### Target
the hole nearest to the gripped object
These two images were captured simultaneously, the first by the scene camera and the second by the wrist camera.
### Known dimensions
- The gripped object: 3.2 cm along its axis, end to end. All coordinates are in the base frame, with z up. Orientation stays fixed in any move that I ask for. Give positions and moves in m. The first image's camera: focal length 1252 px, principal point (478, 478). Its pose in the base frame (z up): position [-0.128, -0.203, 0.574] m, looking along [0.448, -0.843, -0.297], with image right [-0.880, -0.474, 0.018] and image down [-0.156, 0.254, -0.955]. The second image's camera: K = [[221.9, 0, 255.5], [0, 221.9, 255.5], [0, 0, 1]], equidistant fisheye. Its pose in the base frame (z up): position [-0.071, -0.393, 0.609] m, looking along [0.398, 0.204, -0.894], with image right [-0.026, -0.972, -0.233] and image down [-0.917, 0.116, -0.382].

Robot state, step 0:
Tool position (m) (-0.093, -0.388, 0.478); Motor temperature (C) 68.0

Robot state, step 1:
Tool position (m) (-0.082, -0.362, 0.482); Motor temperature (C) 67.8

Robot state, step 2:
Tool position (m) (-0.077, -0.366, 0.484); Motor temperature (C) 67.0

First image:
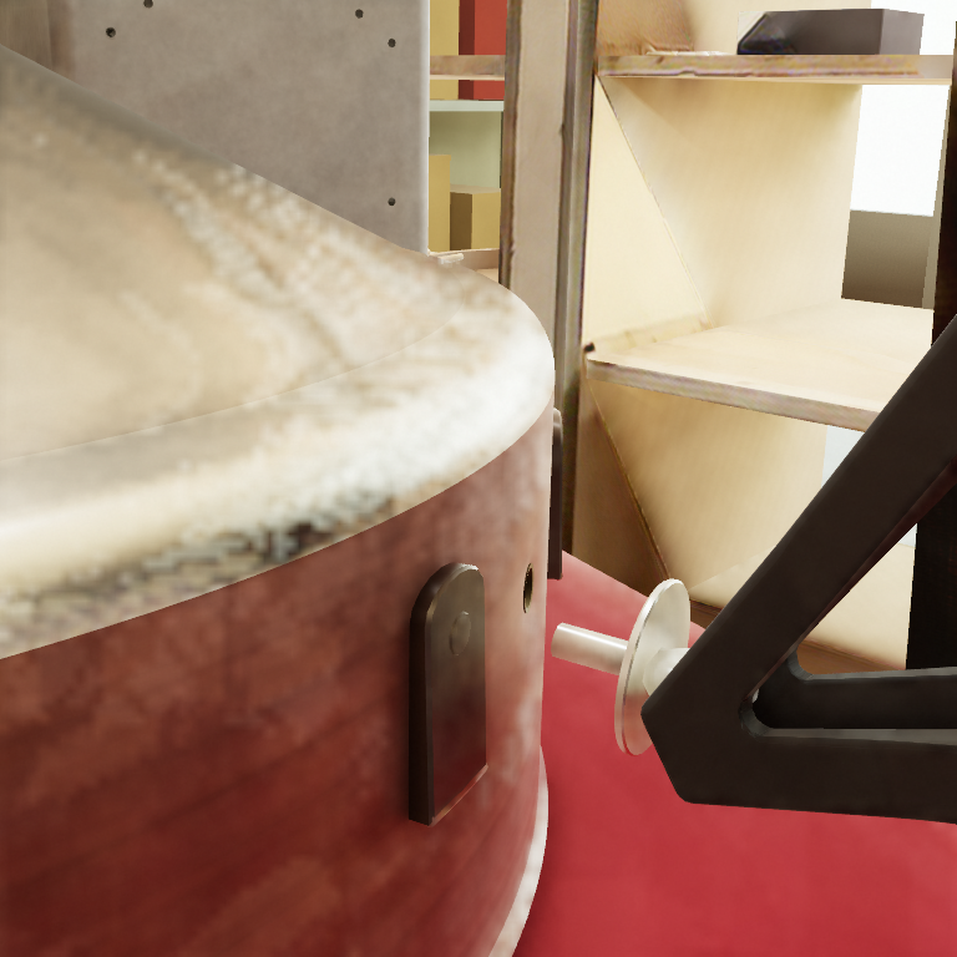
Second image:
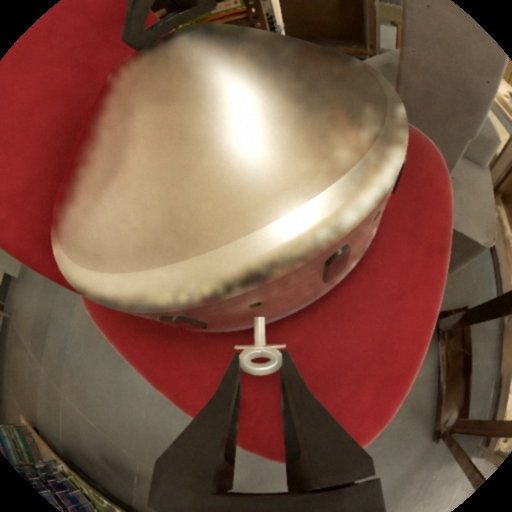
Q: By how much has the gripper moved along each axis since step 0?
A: (0.016, 0.022, 0.006)

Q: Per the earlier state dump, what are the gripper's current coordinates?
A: (-0.077, -0.366, 0.484)

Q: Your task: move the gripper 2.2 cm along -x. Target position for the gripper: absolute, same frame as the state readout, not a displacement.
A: (-0.099, -0.366, 0.484)
